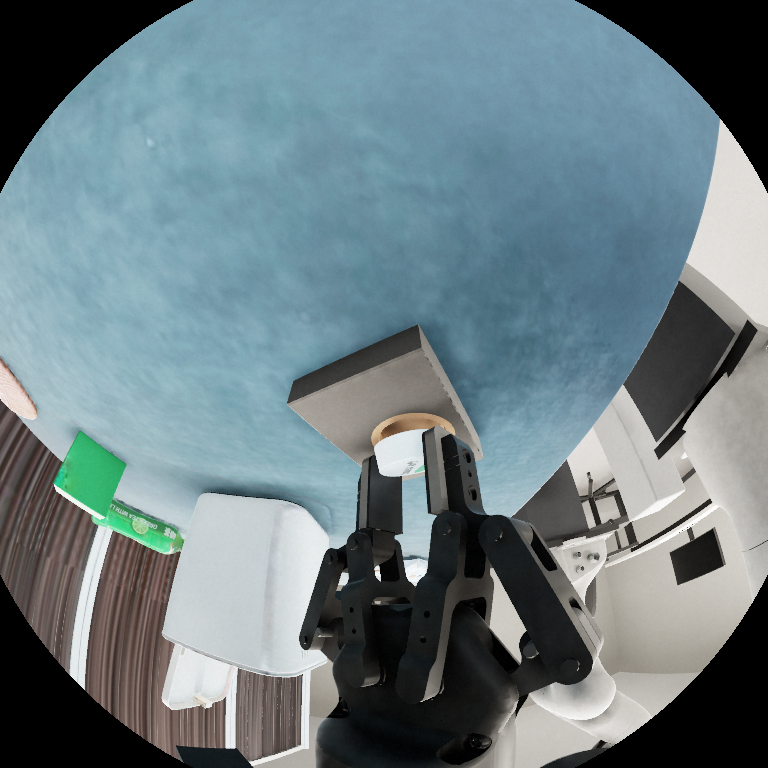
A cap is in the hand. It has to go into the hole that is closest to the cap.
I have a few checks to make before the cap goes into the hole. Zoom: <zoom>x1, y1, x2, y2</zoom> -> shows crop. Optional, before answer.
<zoom>350, 340, 490, 480</zoom>
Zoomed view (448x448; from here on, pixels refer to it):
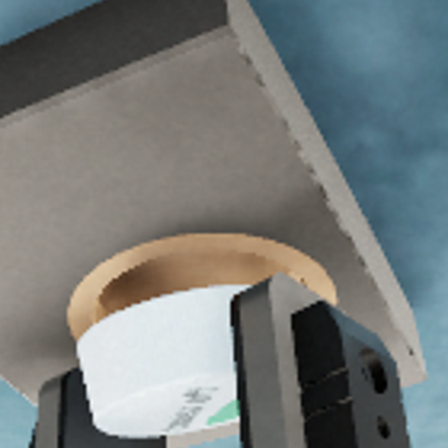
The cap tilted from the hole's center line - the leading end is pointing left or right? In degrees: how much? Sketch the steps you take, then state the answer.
Leading end at (186, 329)
10 mm back along its center line: (199, 392)
If it were straight, that would be at (189, 386)
The difference has a component of 10.2 px right
At about 6.9 px/mm, that's 10.2 / 6.9 = 1.5 mm
Its back end leans asin(1.5 / 10) = 9° that way, so its leading end points left
So: Left, 9°
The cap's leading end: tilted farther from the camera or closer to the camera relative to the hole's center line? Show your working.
If it were straight, the cap would be seen about 57° from end-on
It's seen about 72° from end-on
Its back end leans 72 - 57 = 15° farther from the camera, so its leading end points closer to the camera
So: Closer
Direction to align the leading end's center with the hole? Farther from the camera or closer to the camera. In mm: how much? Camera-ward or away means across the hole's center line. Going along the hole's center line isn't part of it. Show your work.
Leading end at (186, 329), hole at (203, 317)
Gap along the axis ≈ 7.0 mm
Pushed straight in, it lands at (184, 291)
Its miss has a component of 27.5 px closer to the camera
Scale that way ≈ 3.6 px/mm
Offset = 27.5 / 3.6 = 7.6 mm
So: Farther, 7.6 mm
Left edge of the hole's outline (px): (92, 324)
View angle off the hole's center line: 56°
